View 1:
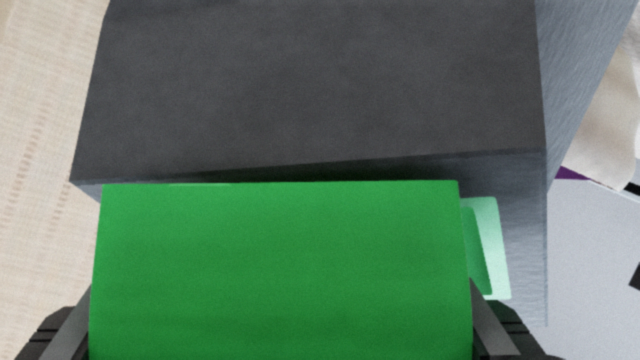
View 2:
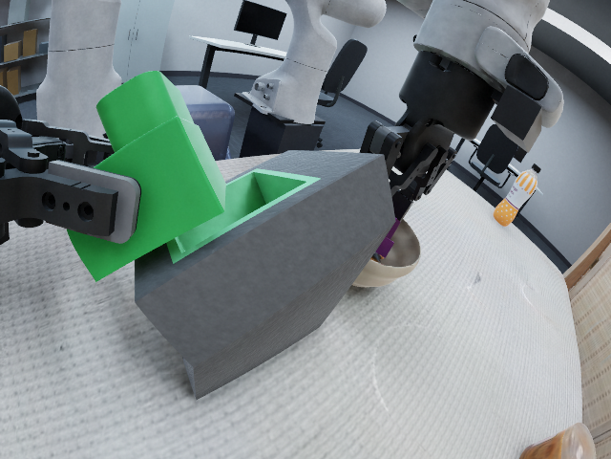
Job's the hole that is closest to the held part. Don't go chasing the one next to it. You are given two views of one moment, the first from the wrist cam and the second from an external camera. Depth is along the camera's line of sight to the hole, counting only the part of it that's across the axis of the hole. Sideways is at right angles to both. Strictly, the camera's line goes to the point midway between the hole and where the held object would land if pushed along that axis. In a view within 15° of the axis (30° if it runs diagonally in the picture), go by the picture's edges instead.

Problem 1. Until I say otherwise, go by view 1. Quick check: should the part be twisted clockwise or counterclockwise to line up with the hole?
counterclockwise
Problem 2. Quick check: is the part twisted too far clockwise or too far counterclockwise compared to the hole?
clockwise
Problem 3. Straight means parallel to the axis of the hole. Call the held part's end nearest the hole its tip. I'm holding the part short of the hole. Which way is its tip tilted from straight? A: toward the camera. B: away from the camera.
B
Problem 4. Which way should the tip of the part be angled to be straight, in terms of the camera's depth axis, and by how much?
Toward the camera, 3°
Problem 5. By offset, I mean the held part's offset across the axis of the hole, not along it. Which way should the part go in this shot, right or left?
It should go right.
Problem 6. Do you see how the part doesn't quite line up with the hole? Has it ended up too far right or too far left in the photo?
It's ended up too far left.
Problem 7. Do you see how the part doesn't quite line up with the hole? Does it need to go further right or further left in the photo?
It needs to go further right.
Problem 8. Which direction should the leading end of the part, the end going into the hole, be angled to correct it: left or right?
right
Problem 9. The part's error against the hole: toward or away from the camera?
Toward
